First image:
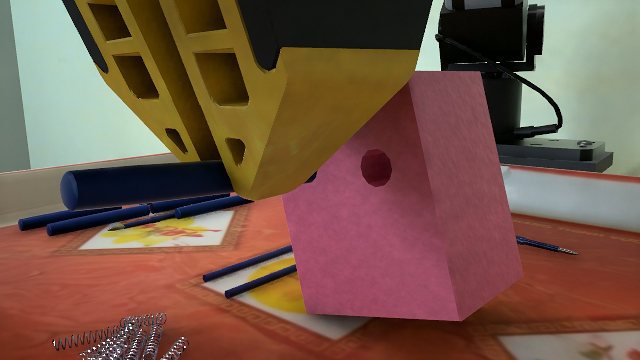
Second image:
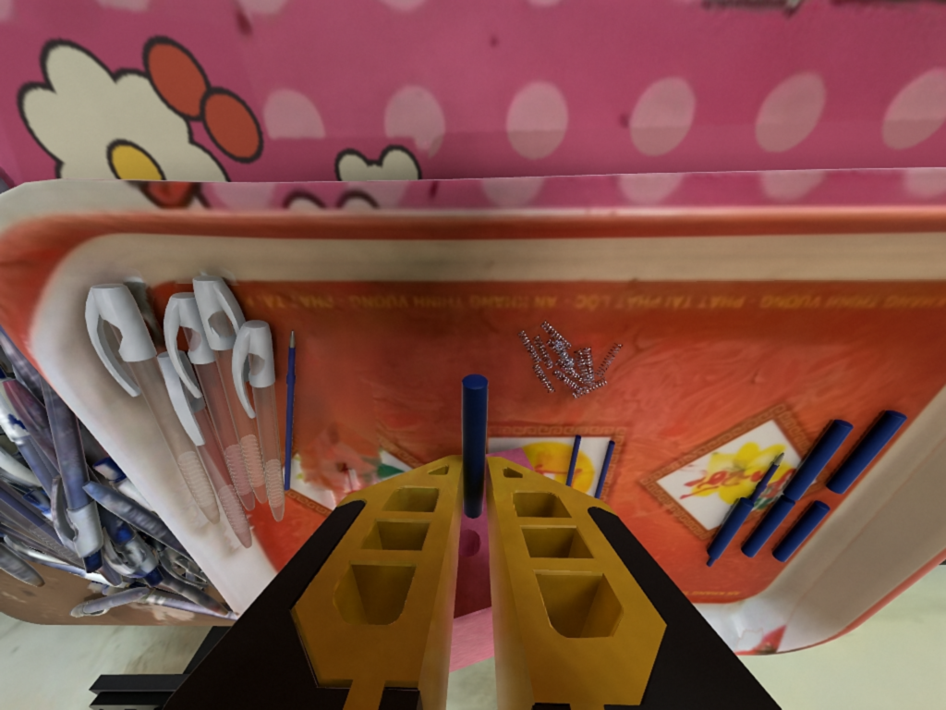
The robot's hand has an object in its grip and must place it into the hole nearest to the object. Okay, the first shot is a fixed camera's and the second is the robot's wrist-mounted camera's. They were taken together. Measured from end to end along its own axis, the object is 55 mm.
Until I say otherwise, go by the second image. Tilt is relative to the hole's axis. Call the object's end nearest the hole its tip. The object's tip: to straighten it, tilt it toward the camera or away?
Toward, by 4°.
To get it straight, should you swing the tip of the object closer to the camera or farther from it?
closer
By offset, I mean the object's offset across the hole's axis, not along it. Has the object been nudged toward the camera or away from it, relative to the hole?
Toward it
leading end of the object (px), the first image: [308, 168]
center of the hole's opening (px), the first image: [375, 167]
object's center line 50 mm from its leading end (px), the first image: [97, 188]
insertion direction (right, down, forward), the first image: [0.68, -0.15, 0.72]
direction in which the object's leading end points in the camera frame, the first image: [0.68, -0.08, 0.73]
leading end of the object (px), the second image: [473, 509]
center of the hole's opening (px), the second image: [467, 542]
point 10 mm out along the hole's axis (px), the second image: [467, 526]
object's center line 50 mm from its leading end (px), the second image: [474, 395]
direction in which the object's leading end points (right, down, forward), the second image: [-0.01, 0.86, 0.51]
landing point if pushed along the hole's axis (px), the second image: [472, 550]
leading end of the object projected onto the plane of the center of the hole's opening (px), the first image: [370, 157]
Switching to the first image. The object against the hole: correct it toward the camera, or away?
toward the camera
